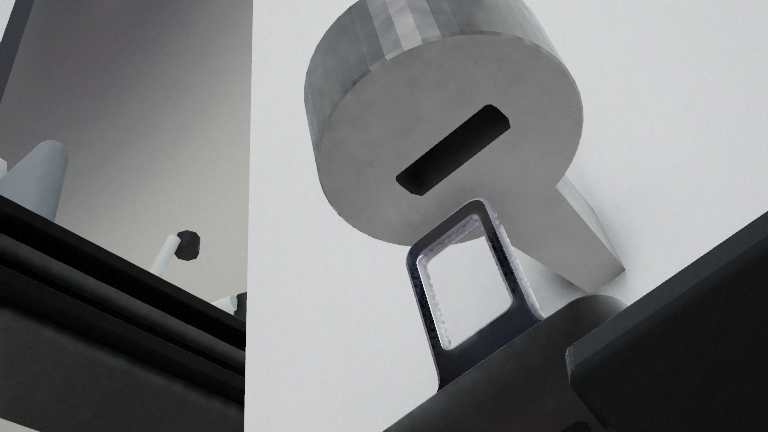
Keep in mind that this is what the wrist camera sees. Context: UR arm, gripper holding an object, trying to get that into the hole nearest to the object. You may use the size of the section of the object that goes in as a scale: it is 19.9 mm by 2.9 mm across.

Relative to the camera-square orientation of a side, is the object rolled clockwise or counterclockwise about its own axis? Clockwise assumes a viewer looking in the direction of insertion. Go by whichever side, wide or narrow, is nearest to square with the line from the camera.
counterclockwise

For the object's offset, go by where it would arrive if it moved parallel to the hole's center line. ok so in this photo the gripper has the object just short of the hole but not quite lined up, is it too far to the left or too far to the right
too far to the left

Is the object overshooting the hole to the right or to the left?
left

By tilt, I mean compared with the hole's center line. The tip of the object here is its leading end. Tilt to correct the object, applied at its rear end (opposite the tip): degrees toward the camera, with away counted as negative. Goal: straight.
-5°

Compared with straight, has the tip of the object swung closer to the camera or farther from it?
farther

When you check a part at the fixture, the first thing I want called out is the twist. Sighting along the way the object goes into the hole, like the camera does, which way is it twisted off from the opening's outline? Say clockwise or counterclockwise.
clockwise

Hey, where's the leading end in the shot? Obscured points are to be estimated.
[444, 224]

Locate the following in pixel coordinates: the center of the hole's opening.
[452, 152]

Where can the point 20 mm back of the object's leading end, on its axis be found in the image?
[471, 297]

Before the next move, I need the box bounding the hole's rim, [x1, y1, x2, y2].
[395, 105, 509, 195]

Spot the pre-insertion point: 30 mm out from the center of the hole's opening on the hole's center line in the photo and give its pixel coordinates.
[493, 258]

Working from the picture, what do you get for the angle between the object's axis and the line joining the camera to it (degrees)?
41

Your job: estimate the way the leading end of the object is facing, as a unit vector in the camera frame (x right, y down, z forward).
[-0.17, -0.61, 0.78]

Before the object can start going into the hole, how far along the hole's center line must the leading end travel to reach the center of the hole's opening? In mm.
17.7 mm

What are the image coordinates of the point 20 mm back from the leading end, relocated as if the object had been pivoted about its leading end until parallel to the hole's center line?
[472, 304]

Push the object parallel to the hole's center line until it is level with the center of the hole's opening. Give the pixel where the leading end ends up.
[424, 164]

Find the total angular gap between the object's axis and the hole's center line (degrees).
6

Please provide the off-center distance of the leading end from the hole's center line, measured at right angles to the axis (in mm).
6.2
